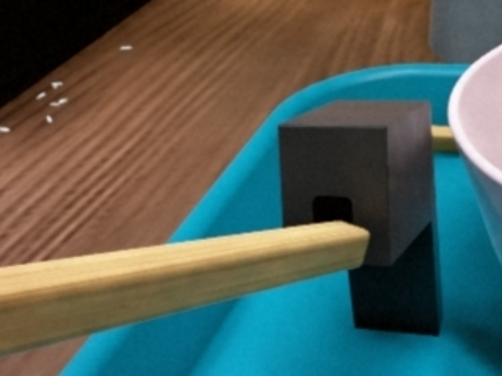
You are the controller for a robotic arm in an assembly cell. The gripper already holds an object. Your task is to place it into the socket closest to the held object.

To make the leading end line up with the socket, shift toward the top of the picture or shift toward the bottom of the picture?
Up
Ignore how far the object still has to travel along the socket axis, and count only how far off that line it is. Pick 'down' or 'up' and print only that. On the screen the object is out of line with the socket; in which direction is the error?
down
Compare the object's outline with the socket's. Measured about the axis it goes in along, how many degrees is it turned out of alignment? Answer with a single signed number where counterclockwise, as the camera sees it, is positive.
-14.8 degrees
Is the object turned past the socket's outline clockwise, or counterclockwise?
clockwise
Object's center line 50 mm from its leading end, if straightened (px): (237, 345)
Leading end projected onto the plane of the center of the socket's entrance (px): (358, 236)
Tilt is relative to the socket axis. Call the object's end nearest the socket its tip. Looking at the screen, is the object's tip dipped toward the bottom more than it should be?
Yes
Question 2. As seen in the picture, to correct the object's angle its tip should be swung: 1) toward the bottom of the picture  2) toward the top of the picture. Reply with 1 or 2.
2
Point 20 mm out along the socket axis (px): (295, 245)
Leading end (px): (350, 243)
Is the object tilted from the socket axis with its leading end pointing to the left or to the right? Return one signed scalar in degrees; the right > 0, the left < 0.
4.0
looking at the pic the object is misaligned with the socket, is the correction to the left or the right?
to the left
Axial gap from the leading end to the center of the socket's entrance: 5.0 mm
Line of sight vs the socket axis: 23.0 degrees
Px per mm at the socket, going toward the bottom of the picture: 5.2
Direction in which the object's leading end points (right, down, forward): [0.36, -0.03, 0.93]
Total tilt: 11.7 degrees
